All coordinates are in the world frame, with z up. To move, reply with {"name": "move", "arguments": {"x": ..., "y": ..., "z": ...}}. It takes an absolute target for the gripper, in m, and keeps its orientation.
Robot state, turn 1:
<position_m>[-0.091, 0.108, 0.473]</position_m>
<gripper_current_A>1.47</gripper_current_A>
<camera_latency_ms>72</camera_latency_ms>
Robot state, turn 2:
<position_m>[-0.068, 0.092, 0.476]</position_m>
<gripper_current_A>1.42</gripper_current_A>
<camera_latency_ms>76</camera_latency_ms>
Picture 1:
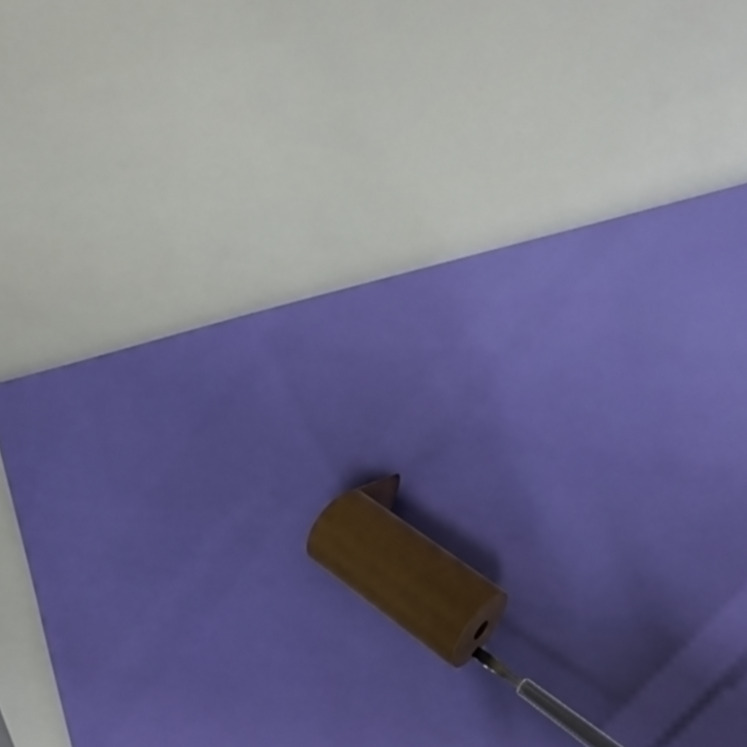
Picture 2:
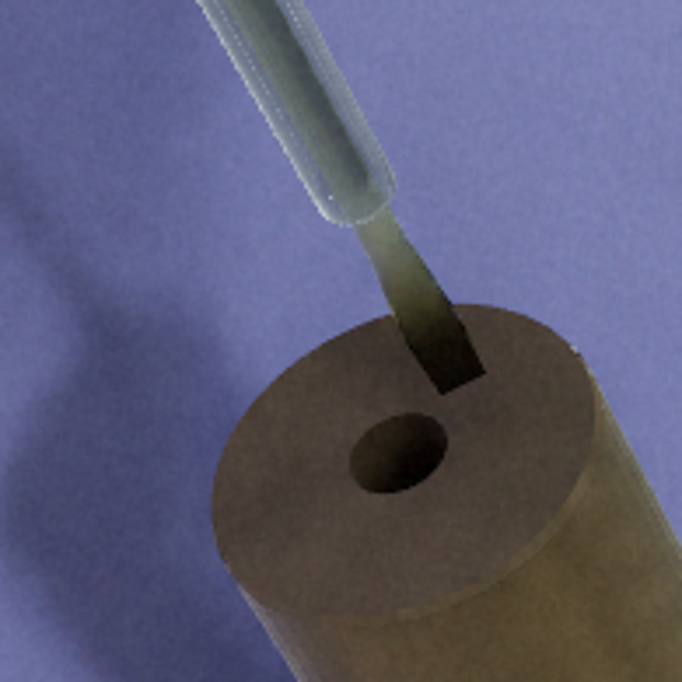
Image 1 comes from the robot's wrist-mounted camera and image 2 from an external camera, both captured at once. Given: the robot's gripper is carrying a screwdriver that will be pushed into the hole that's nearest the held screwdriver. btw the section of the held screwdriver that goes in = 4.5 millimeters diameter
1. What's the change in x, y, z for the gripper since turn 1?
[0.023, -0.016, 0.003]
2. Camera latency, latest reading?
76 ms
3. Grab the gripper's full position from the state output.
[-0.068, 0.092, 0.476]
